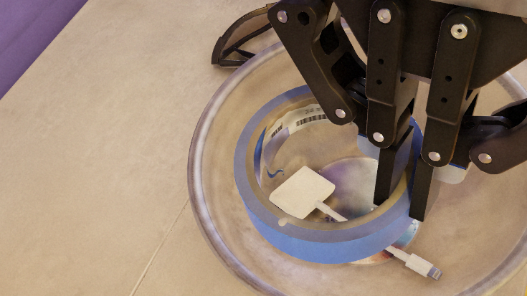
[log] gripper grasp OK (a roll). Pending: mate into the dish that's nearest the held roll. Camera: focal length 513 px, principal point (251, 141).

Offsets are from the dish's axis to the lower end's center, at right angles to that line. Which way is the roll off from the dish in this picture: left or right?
left
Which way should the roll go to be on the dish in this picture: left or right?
right
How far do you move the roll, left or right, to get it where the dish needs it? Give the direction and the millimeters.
16 mm right
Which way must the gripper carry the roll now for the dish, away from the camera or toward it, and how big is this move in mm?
Away from the camera, 21 mm.
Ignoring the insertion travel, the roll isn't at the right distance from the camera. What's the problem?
It's too close to the camera.
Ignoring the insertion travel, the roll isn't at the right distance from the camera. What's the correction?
Move it farther from the camera.
